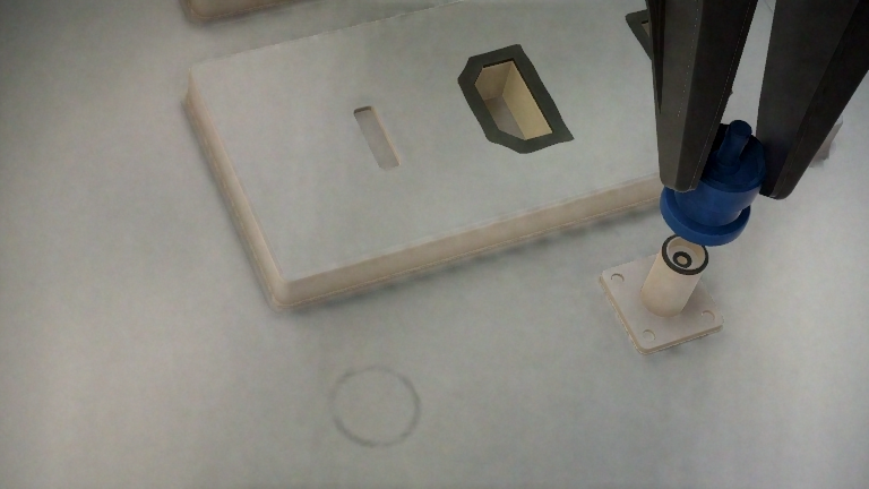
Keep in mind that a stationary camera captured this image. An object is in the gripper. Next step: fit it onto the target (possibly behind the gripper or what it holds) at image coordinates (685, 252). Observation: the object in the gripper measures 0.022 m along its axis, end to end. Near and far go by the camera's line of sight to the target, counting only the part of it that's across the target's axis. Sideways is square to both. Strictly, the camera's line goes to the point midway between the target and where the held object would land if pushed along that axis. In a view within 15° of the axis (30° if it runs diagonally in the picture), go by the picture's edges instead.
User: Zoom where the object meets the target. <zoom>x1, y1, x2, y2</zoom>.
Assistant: <zoom>540, 110, 770, 340</zoom>
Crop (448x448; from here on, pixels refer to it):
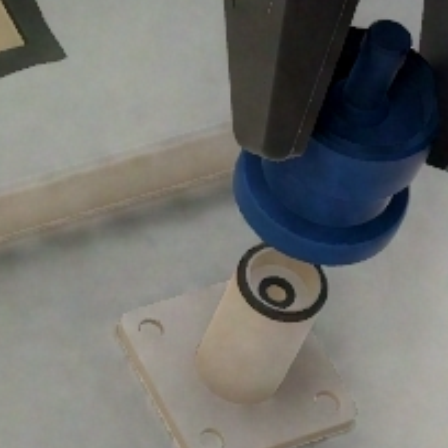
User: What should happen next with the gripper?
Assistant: Shift the object 1 mm right and 3 mm away from the camera. Then slide it straight on.
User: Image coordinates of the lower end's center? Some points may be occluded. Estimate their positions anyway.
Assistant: (316, 196)
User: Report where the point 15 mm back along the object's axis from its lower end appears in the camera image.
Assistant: (365, 90)
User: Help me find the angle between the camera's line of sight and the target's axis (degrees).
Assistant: 37
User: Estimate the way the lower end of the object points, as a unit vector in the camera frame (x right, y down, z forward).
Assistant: [-0.12, 0.55, 0.83]
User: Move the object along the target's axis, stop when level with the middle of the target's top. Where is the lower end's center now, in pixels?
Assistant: (264, 298)
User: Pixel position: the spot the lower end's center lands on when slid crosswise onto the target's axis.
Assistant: (336, 176)
